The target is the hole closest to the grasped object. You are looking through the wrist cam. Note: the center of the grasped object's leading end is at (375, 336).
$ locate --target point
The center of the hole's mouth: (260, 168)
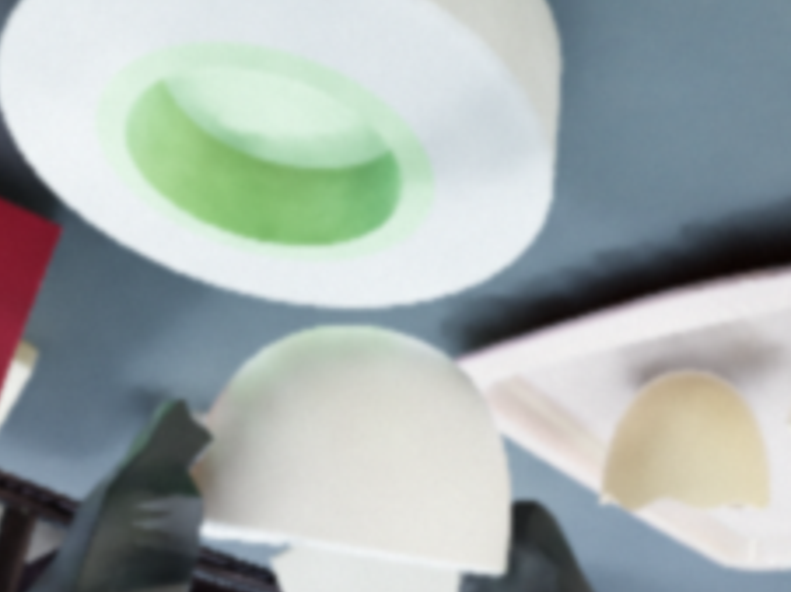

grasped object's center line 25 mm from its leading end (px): (341, 537)
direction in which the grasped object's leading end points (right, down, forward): [0.17, -0.95, 0.27]
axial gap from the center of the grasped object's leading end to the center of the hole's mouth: 23.7 mm
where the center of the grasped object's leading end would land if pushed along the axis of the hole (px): (406, 183)
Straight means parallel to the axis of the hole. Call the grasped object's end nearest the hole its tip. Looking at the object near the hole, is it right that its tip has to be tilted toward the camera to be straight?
No
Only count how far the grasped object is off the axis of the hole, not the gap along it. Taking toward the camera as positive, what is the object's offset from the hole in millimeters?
5.2 mm
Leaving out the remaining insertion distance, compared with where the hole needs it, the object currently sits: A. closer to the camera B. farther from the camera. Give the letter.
A
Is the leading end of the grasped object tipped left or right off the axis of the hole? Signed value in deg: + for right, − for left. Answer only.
-3
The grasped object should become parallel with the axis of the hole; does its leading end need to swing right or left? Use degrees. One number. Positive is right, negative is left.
3
